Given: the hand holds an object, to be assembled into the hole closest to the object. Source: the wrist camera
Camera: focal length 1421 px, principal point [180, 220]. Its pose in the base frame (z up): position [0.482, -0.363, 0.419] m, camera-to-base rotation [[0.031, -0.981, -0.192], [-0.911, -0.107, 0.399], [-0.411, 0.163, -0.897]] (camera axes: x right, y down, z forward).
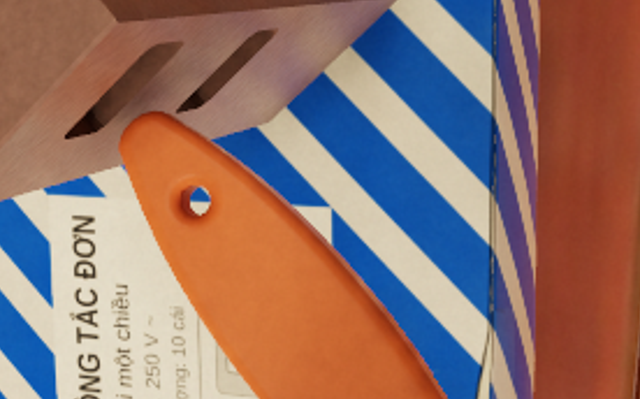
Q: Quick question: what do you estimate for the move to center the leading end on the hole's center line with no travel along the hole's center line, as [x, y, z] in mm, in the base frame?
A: [3.9, -3.8, 8.5]
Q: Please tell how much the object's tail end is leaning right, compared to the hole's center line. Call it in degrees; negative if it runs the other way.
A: -1
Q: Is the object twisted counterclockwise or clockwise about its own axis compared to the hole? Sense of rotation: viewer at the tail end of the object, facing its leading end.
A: clockwise
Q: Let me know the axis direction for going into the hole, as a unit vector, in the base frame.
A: [0.70, 0.71, 0.00]
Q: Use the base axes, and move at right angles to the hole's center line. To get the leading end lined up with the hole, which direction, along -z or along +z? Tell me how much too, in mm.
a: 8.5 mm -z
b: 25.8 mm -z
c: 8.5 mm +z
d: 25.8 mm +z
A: c
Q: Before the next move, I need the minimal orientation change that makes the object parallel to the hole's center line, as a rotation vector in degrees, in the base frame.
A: [0, 0, 1]
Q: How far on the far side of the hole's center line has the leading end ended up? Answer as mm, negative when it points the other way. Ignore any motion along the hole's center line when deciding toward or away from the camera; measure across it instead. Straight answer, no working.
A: 10.0
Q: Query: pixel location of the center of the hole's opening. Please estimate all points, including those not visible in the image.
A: [124, 90]
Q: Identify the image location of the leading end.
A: [136, 121]
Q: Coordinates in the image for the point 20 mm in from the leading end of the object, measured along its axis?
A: [219, 225]
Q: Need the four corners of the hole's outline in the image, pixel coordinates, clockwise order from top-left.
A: [151, 44], [189, 39], [100, 131], [58, 141]
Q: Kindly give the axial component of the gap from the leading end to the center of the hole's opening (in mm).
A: 2.4 mm
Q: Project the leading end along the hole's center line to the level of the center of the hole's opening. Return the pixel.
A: [126, 109]
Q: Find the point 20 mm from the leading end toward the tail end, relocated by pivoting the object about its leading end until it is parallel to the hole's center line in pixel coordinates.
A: [221, 223]
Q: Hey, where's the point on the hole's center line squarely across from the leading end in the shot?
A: [134, 102]
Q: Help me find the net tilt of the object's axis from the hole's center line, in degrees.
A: 1°
